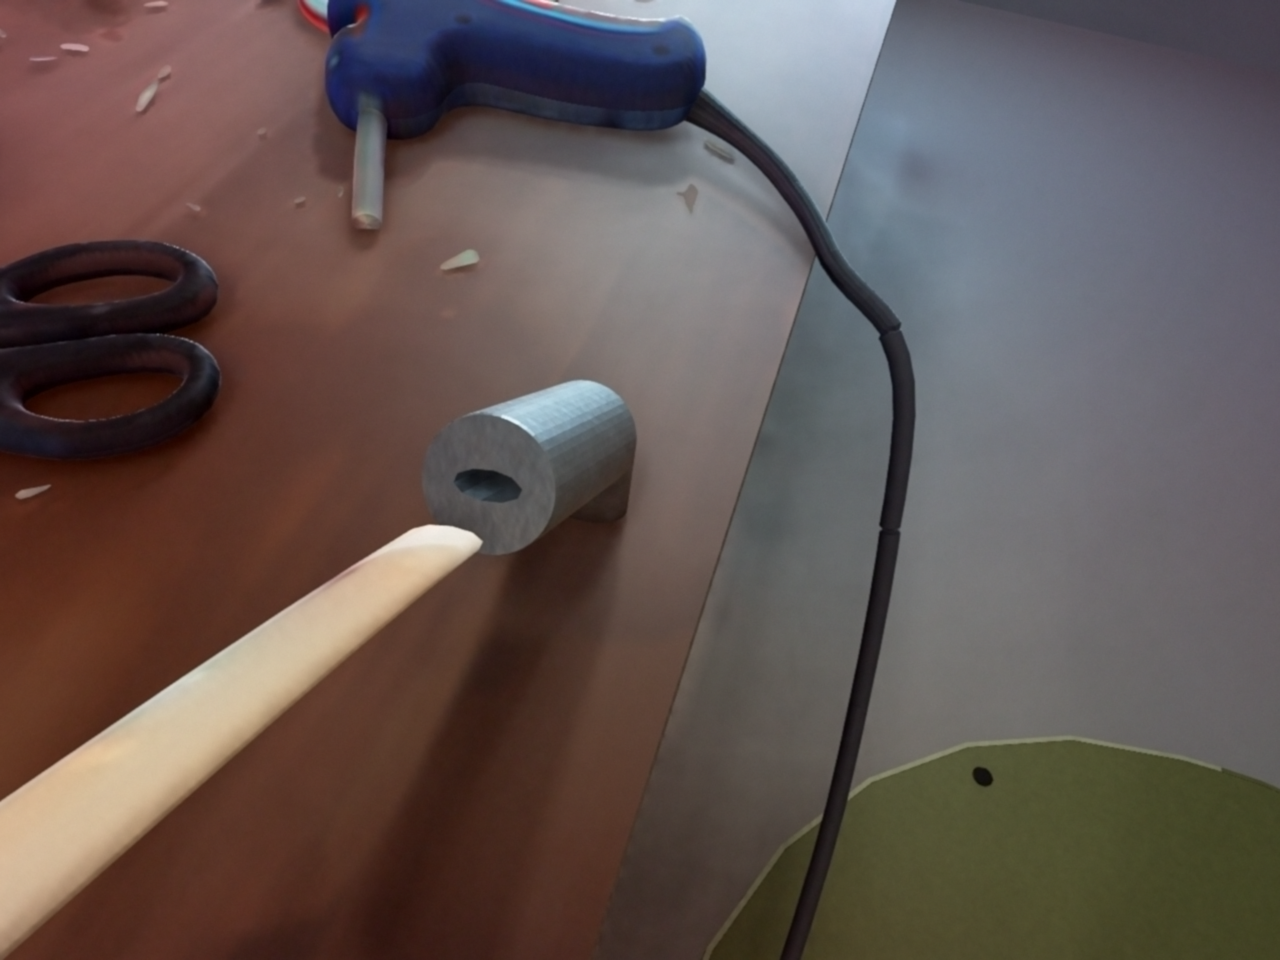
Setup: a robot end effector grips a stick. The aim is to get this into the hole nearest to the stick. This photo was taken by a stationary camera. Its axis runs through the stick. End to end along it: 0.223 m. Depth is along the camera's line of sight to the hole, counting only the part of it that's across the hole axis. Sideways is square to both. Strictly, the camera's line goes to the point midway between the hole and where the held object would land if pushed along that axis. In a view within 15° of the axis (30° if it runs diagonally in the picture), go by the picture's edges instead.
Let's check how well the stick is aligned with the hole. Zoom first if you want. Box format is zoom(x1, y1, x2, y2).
zoom(260, 350, 670, 760)
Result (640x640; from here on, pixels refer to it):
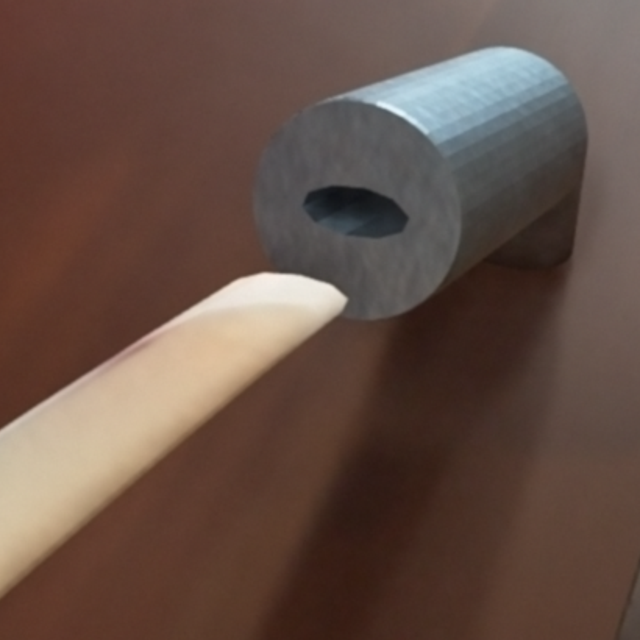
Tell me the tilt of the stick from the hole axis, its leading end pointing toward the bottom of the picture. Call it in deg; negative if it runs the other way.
-2
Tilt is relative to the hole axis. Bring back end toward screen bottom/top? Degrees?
Toward screen top, 2°
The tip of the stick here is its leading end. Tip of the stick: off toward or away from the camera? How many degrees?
Toward, 3°
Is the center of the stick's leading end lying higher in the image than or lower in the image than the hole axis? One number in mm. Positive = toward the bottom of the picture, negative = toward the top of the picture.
4
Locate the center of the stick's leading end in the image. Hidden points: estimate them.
[294, 292]
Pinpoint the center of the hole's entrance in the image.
[355, 211]
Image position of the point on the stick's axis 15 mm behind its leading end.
[196, 359]
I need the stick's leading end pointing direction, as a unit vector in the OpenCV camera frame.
[0.27, -0.26, 0.93]
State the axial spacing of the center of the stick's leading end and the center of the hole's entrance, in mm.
16
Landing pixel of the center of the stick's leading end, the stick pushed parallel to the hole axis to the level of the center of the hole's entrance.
[372, 246]
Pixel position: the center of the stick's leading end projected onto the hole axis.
[273, 253]
